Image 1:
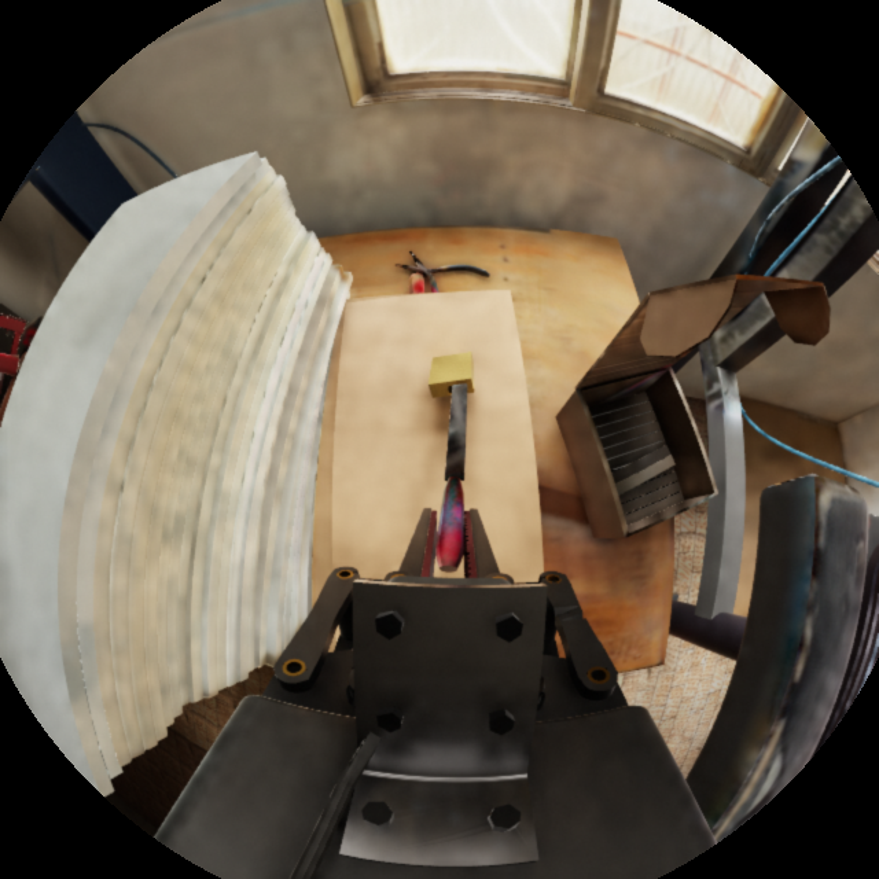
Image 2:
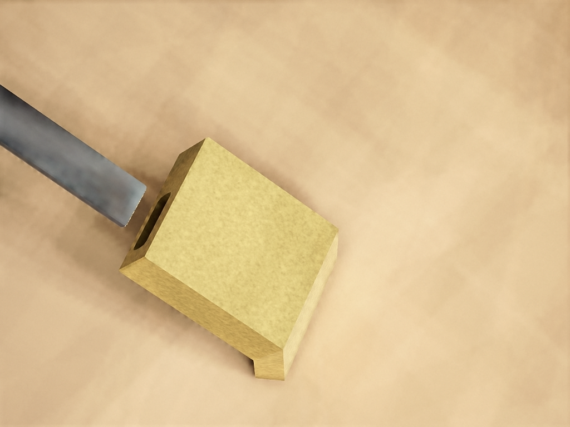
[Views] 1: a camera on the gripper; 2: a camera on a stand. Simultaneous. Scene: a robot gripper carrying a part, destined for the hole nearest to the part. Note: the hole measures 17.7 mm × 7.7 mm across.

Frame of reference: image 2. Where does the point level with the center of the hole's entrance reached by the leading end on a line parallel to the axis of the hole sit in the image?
(161, 225)
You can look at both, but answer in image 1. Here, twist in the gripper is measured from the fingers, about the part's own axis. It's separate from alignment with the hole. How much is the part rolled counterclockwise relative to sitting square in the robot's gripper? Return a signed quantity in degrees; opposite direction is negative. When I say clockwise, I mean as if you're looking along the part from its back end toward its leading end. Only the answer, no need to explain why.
10
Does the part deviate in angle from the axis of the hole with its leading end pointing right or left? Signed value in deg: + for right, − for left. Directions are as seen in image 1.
0
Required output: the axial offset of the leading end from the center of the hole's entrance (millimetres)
8.0
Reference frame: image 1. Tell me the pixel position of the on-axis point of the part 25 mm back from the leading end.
(459, 403)
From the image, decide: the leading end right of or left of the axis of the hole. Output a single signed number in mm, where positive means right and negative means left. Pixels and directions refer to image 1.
1.8
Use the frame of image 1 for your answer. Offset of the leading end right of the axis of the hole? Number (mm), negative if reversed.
1.8
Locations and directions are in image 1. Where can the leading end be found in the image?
(459, 385)
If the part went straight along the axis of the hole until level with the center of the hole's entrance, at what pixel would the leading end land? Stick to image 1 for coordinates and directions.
(460, 379)
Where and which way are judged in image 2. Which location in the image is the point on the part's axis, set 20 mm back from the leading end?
(71, 163)
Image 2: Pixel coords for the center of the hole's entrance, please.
(152, 221)
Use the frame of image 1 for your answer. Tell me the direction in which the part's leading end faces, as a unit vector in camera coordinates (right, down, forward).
[0.08, -0.71, 0.70]
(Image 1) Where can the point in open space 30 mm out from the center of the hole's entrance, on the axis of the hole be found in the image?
(456, 410)
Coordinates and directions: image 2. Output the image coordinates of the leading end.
(135, 208)
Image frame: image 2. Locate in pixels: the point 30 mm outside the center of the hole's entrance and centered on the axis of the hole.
(57, 156)
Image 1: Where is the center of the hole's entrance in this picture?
(457, 388)
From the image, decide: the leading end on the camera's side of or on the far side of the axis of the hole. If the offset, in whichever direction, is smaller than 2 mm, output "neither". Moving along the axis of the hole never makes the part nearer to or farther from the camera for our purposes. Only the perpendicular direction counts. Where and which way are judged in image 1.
Camera's side
